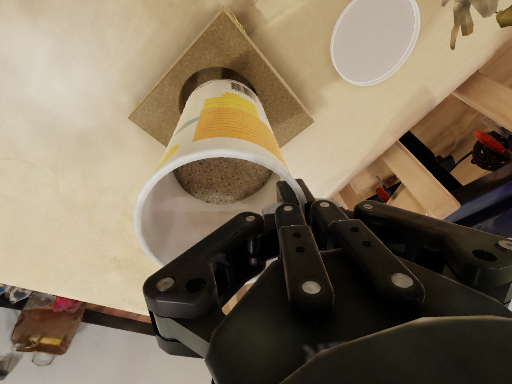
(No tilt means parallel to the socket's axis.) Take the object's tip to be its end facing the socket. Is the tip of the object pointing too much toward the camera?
No
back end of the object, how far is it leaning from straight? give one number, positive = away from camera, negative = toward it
-8°
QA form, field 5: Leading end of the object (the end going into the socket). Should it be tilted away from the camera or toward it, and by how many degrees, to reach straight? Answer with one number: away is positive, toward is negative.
-8°
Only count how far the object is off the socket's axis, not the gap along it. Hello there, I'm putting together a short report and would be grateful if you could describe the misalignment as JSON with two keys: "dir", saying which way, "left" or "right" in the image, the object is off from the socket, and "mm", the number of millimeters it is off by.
{"dir": "right", "mm": 6}
